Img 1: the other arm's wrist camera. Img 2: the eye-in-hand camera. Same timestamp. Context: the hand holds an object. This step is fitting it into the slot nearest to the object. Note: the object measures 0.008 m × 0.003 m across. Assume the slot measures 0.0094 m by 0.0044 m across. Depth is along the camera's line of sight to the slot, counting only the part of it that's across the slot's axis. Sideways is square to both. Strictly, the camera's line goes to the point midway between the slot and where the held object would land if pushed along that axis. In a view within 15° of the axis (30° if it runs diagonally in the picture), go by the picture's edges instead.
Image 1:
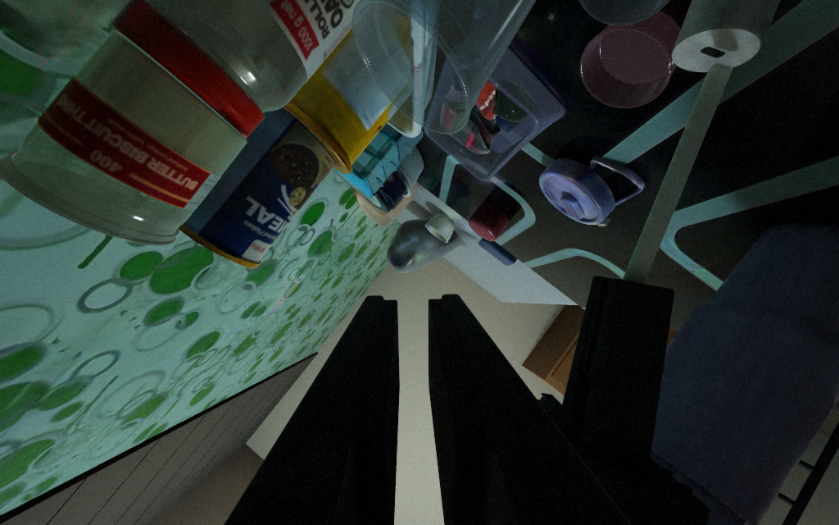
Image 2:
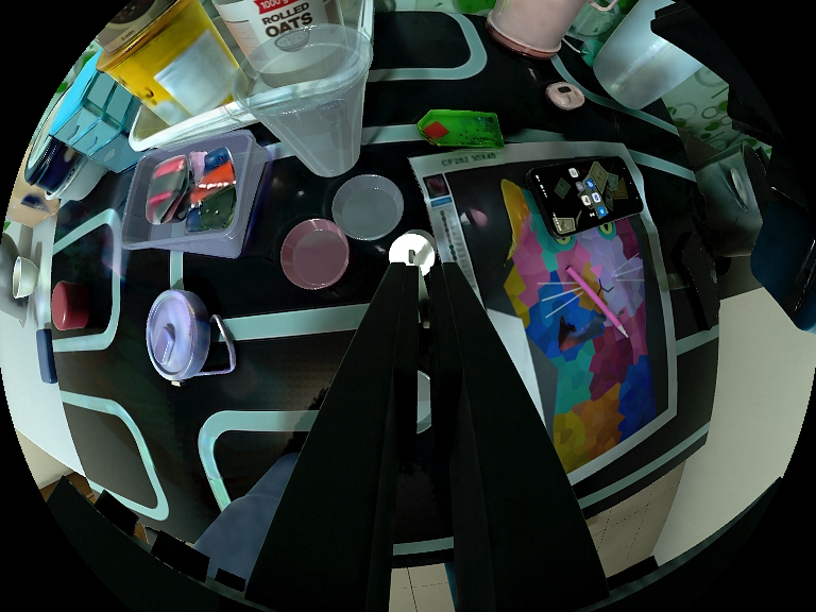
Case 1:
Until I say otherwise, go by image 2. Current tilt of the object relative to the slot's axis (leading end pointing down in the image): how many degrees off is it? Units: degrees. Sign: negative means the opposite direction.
5
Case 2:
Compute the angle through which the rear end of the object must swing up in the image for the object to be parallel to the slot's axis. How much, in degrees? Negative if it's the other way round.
-5
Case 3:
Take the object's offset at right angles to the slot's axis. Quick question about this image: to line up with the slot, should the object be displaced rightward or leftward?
It should be displaced leftward.
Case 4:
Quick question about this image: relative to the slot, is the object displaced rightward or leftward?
It's displaced rightward.
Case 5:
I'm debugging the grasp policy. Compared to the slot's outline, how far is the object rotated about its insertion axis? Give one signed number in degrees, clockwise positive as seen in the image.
-10°
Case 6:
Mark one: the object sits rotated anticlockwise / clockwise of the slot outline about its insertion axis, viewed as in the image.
anticlockwise
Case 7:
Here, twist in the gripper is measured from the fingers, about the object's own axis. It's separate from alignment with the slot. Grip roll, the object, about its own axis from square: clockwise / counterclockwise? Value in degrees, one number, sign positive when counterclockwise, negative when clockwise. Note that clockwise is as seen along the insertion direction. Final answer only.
10
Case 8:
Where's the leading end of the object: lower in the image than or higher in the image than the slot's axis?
Lower
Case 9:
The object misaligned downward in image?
Yes
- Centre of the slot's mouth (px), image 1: (712, 52)
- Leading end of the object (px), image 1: (721, 67)
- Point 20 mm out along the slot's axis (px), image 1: (694, 98)
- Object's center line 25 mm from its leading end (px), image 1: (699, 120)
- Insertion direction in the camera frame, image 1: [0.31, -0.95, -0.11]
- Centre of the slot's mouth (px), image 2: (411, 256)
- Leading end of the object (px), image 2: (416, 264)
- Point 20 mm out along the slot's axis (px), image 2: (407, 262)
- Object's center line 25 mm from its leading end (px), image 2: (417, 269)
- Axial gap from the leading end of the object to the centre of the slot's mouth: 7.4 mm
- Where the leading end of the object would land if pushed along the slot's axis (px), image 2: (417, 261)
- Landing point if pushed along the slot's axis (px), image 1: (728, 49)
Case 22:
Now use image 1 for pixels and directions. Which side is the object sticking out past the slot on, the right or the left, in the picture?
right
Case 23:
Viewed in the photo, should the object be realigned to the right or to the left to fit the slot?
Left
